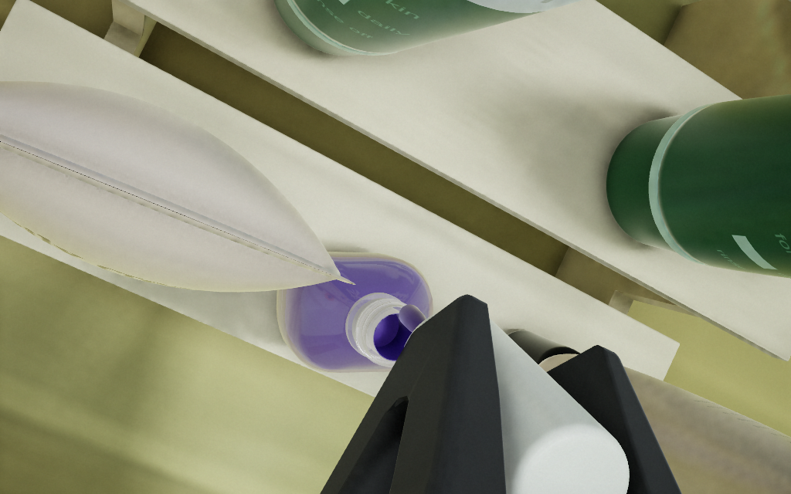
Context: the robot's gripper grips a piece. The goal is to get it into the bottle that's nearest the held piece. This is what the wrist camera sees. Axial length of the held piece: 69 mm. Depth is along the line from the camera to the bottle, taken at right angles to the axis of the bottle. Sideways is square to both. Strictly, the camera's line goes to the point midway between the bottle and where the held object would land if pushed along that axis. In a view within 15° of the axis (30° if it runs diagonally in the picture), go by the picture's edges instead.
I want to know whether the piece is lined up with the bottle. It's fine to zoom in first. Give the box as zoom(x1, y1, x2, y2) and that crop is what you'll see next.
zoom(300, 240, 470, 410)
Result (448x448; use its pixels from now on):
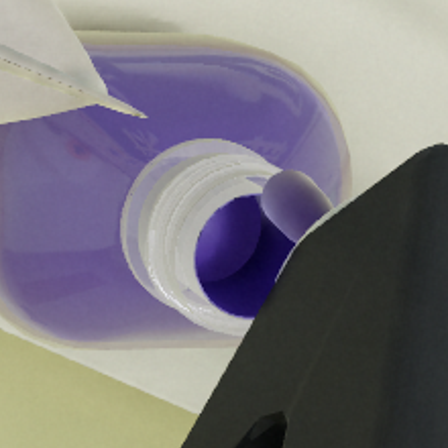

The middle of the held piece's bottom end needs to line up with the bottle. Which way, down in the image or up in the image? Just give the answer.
down

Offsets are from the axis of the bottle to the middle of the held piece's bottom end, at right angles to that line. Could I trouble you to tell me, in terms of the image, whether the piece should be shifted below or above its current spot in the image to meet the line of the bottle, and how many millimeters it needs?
Below, 5.0 mm

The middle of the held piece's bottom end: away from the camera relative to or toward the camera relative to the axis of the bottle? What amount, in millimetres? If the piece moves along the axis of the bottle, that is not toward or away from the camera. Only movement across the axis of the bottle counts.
3.0 mm toward

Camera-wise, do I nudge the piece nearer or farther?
farther

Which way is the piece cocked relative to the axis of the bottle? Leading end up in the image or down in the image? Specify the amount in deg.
7° up

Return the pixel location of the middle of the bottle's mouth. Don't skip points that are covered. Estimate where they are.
(255, 256)

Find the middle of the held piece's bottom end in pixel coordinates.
(283, 191)

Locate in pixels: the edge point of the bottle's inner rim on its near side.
(204, 227)

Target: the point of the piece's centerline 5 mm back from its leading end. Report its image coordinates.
(302, 211)

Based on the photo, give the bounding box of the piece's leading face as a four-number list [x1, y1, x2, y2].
[255, 164, 310, 218]

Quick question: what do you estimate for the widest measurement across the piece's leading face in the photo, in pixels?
57

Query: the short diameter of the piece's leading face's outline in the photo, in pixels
52

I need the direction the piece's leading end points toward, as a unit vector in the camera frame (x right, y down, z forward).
[-0.25, -0.20, 0.95]

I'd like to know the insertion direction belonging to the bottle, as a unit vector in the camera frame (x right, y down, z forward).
[-0.31, -0.09, 0.95]

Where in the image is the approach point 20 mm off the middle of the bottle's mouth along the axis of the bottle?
(351, 317)

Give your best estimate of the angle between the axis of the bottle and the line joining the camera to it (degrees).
21

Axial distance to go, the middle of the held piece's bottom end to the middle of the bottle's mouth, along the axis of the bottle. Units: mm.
6.0 mm

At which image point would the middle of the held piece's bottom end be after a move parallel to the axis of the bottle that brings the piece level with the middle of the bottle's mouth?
(256, 177)
